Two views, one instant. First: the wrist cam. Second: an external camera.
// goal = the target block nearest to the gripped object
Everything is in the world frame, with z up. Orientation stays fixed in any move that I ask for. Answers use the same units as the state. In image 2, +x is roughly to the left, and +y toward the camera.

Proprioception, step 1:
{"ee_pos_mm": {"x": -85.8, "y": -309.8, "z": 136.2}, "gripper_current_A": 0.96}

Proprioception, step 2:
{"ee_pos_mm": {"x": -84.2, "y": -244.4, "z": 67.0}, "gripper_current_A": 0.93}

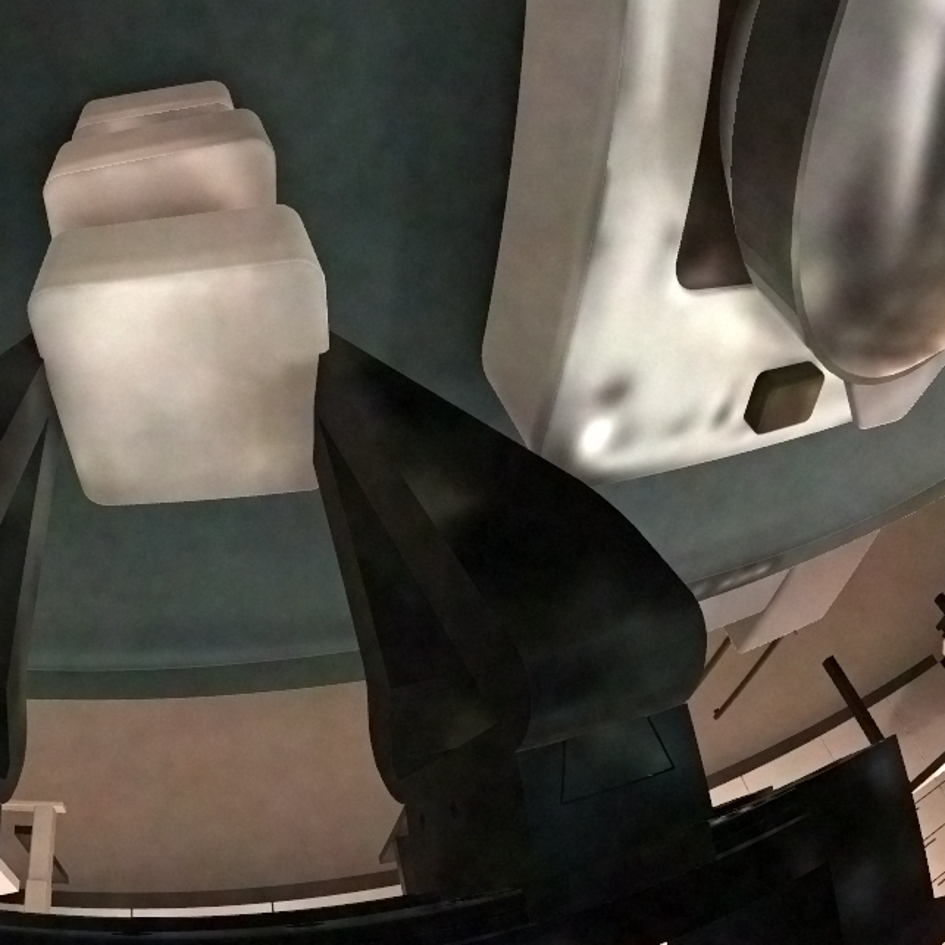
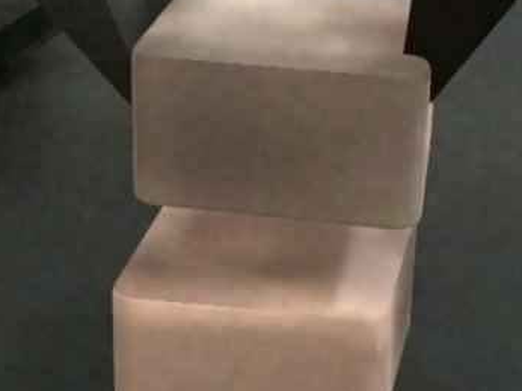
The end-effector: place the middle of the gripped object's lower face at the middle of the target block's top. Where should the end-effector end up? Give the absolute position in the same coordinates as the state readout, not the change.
{"x": -81.9, "y": -250.1, "z": 51.8}

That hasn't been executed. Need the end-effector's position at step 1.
{"x": -85.8, "y": -309.8, "z": 136.2}

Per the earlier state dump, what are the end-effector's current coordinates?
{"x": -84.2, "y": -244.4, "z": 67.0}
